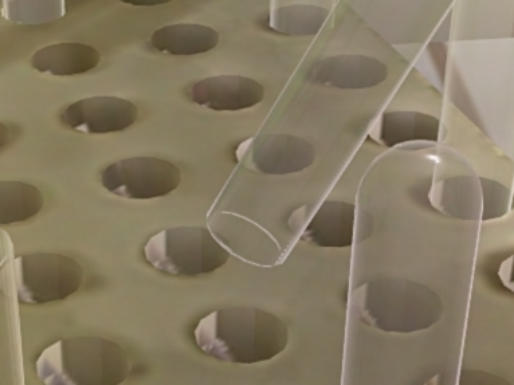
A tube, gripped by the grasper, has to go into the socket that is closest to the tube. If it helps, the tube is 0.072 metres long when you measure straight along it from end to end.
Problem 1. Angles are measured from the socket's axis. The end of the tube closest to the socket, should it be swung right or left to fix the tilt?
It should be swung right.
